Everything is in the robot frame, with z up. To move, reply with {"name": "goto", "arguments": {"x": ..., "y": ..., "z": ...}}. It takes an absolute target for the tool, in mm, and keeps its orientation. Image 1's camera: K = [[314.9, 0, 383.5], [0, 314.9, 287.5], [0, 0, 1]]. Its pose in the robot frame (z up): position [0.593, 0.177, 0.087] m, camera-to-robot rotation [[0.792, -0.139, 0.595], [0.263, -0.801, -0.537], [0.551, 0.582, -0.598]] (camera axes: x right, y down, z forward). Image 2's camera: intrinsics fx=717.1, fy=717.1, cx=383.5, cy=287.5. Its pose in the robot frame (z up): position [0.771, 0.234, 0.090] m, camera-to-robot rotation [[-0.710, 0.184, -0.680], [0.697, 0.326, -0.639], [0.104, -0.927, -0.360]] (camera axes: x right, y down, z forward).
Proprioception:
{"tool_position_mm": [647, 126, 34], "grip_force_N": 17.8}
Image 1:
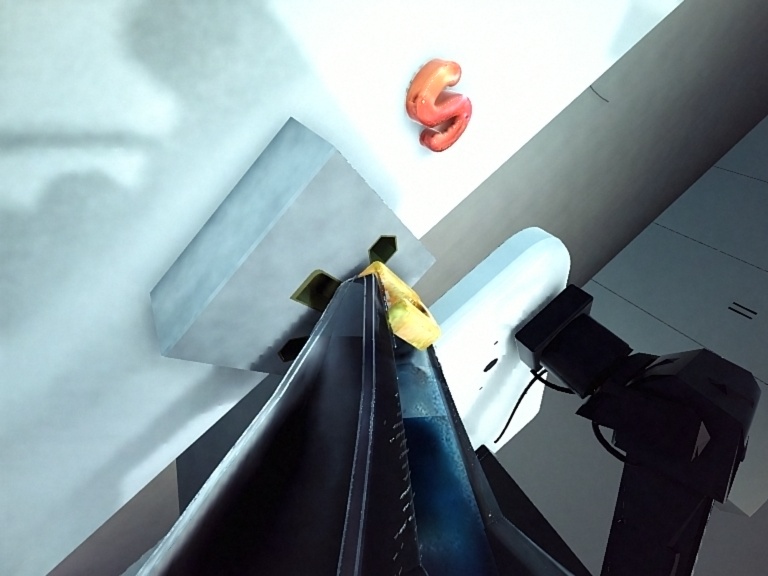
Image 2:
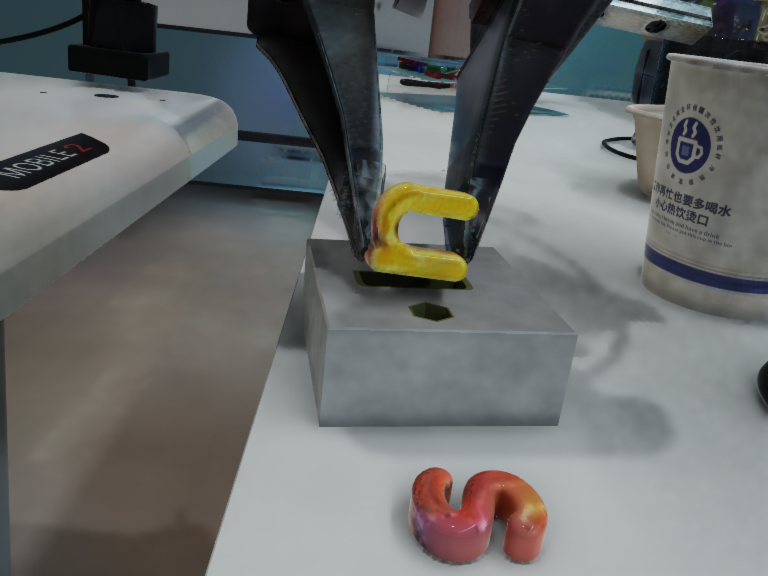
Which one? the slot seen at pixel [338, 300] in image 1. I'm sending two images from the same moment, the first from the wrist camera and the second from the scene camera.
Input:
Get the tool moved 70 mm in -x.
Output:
{"name": "goto", "arguments": {"x": 577, "y": 126, "z": 34}}
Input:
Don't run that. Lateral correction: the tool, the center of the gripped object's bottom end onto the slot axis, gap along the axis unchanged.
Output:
{"name": "goto", "arguments": {"x": 636, "y": 116, "z": 34}}
